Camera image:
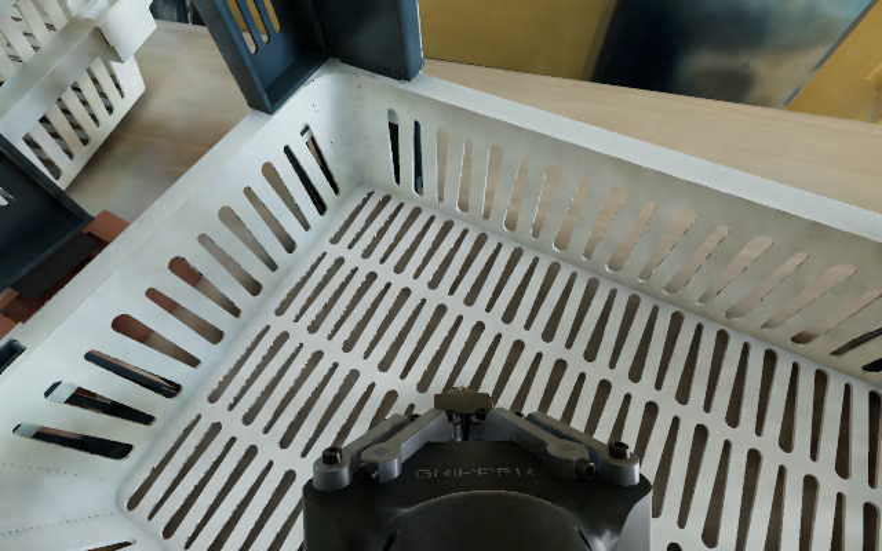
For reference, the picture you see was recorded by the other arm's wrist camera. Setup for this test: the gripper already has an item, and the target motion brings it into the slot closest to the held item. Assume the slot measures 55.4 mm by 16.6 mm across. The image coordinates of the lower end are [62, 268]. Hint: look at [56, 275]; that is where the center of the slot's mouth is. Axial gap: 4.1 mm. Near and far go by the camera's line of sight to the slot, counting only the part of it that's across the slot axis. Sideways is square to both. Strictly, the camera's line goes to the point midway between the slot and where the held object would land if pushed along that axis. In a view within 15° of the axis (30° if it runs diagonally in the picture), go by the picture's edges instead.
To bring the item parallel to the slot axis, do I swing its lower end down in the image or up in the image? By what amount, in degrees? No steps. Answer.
Up, 2 deg
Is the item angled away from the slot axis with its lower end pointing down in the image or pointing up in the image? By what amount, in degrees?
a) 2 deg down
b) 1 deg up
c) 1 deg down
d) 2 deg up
a
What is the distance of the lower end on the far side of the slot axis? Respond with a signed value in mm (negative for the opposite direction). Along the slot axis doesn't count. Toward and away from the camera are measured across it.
-4.1
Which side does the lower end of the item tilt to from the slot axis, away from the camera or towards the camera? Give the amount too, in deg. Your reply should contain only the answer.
Away, 4 deg
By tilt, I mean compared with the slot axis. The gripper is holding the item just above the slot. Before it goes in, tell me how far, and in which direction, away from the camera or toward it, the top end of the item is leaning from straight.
4 degrees, toward the camera
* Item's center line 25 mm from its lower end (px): [23, 242]
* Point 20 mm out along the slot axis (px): [22, 256]
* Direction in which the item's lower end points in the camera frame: [-0.07, 0.48, 0.87]
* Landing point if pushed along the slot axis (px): [68, 272]
